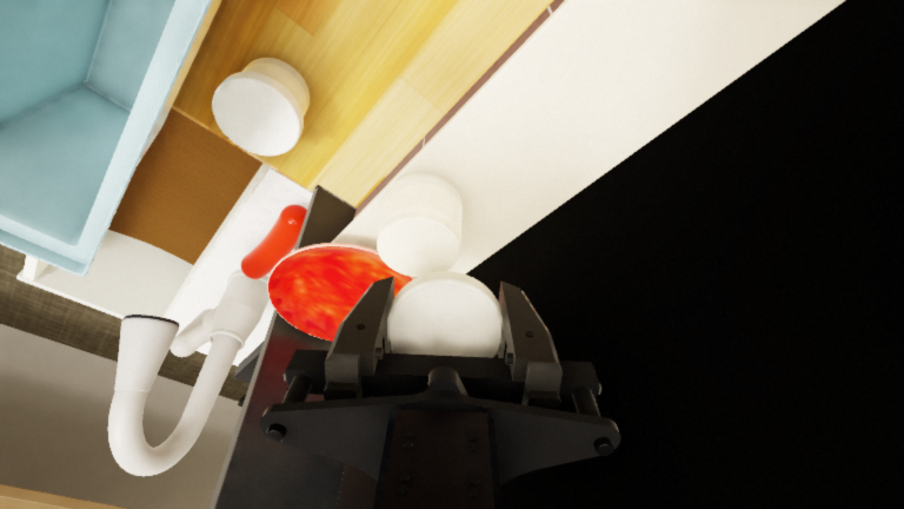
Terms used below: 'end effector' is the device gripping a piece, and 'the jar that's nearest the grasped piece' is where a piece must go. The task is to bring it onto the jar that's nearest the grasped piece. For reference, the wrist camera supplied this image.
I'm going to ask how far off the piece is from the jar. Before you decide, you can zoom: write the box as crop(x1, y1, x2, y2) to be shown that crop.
crop(320, 160, 560, 400)
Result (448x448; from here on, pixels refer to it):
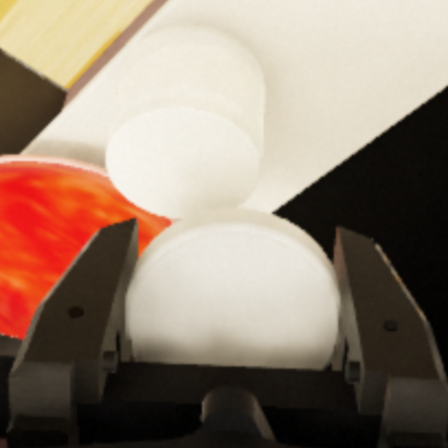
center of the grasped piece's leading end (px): [234, 303]
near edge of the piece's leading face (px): [244, 206]
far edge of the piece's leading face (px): [224, 390]
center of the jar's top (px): [183, 168]
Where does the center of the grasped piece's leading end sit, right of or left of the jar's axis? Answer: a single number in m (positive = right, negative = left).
0.0142
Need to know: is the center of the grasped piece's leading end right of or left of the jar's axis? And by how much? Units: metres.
right, 0.0142 m
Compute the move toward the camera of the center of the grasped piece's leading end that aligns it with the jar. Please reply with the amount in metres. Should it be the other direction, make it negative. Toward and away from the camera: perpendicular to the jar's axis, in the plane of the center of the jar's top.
-0.0036
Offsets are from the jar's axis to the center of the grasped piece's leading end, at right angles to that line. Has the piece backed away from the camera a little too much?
No
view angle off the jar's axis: 45°
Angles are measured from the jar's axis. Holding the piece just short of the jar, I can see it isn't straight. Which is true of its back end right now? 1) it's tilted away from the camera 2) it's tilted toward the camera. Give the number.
2
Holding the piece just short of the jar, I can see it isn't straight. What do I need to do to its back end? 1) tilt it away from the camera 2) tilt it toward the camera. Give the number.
1
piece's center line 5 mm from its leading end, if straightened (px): [233, 323]
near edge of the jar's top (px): [186, 108]
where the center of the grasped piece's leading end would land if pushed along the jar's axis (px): [240, 163]
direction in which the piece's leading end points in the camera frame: [0.01, -0.38, 0.93]
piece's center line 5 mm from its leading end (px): [233, 315]
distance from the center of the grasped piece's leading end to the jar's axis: 0.0146 m
